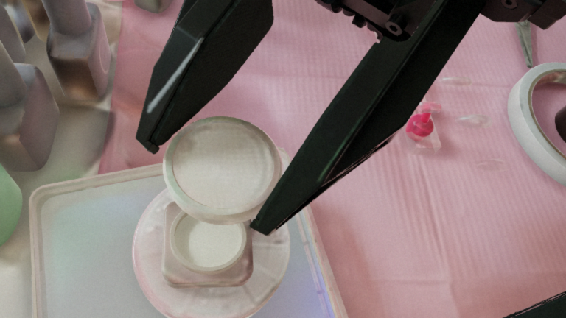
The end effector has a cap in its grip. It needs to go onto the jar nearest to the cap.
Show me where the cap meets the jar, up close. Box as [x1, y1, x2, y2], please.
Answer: [100, 80, 310, 290]
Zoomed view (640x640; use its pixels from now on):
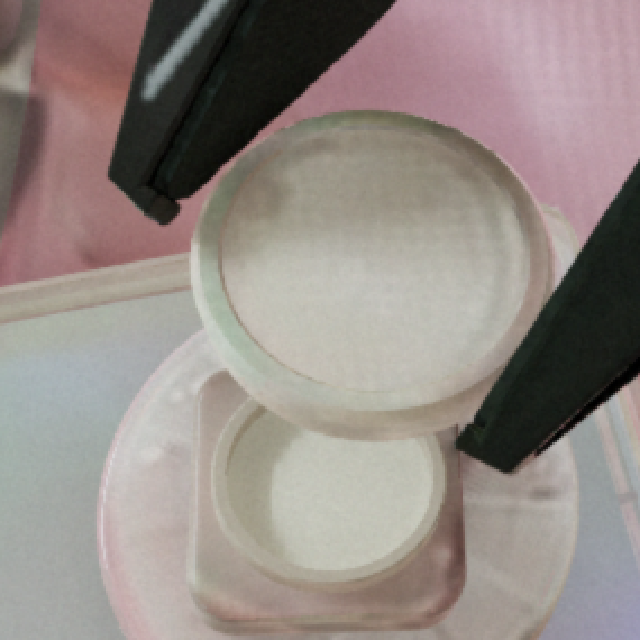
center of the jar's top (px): (329, 473)
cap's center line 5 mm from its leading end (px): (375, 258)
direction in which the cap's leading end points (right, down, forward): [-0.11, 0.43, 0.89]
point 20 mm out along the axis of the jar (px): (334, 404)
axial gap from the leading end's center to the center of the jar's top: 36.2 mm
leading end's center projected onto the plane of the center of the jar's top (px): (360, 429)
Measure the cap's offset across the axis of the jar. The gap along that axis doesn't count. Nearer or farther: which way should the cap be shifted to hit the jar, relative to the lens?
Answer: Nearer
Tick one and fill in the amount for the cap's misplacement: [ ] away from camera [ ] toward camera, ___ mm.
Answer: Away from camera, 5.4 mm
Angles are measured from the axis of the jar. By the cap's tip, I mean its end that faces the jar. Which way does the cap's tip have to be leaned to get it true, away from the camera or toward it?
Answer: Toward
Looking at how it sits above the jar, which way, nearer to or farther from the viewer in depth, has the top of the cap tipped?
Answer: Toward the viewer
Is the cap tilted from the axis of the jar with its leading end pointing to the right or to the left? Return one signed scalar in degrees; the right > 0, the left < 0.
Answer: +3
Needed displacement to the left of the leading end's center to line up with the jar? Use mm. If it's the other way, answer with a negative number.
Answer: +2.9
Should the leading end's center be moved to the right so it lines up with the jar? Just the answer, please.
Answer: no
